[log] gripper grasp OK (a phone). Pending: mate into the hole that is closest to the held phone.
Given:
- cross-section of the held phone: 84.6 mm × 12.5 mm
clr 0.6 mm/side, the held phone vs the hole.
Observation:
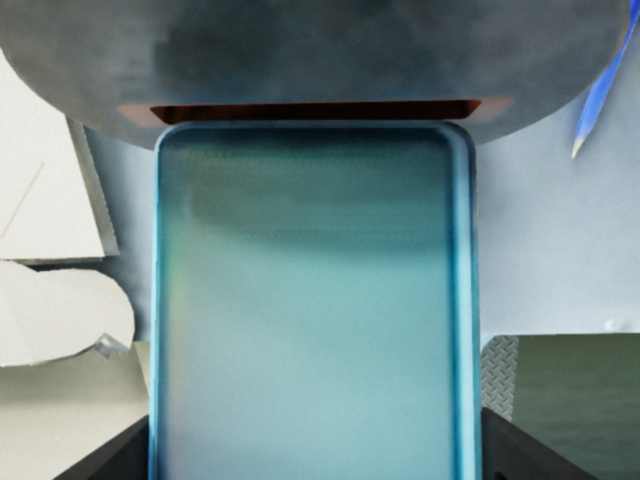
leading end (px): [315, 125]
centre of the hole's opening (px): [315, 113]
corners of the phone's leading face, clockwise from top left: [169, 118], [461, 117], [446, 132], [184, 132]
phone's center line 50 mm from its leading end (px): [315, 309]
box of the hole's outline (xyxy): [146, 99, 485, 125]
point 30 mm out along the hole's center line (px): [317, 223]
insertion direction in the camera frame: [-0.02, -1.00, 0.06]
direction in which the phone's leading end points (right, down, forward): [0.00, -1.00, 0.05]
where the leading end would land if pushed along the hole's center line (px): [315, 115]

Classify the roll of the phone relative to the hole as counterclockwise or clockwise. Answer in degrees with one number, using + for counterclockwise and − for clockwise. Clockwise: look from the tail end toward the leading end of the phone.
0

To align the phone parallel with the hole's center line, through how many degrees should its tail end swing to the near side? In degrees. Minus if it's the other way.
1

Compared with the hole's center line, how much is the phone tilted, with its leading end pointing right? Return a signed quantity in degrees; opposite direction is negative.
1

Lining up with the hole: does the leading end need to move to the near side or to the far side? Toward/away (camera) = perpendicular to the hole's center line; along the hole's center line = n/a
near side

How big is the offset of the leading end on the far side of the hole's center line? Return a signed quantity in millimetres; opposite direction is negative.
1.7
